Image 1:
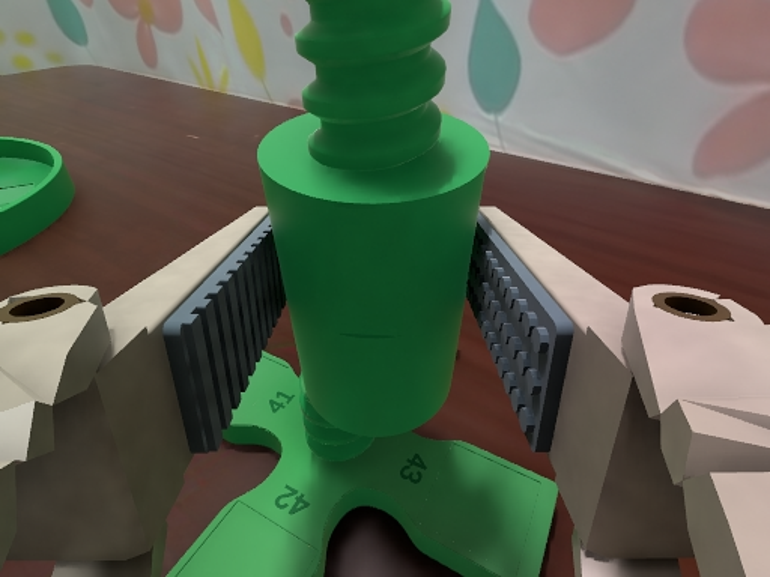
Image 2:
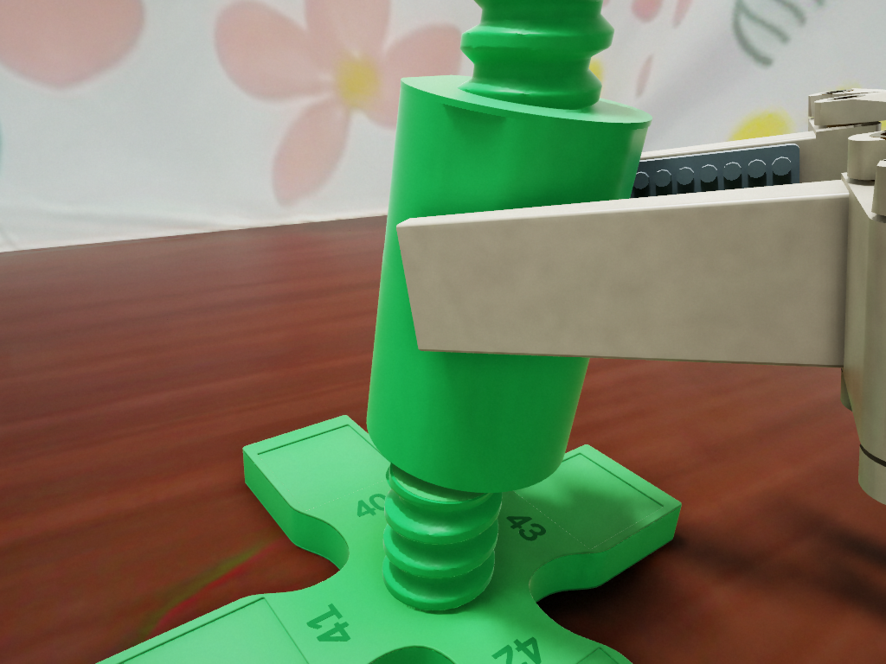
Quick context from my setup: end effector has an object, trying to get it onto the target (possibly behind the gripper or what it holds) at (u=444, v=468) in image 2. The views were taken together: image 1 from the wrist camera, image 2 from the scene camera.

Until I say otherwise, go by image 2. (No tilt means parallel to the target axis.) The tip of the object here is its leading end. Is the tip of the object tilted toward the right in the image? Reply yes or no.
no

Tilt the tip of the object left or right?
Right

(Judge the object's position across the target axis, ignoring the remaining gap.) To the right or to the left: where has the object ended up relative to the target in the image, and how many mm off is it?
To the right, 3.9 mm

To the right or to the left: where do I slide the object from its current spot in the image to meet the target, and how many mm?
To the left, 3.9 mm

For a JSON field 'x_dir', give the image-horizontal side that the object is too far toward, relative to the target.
right

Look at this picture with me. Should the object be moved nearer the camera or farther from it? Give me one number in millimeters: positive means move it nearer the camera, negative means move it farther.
+11.4 mm

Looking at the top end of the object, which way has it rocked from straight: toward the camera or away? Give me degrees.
Toward the camera, 2°
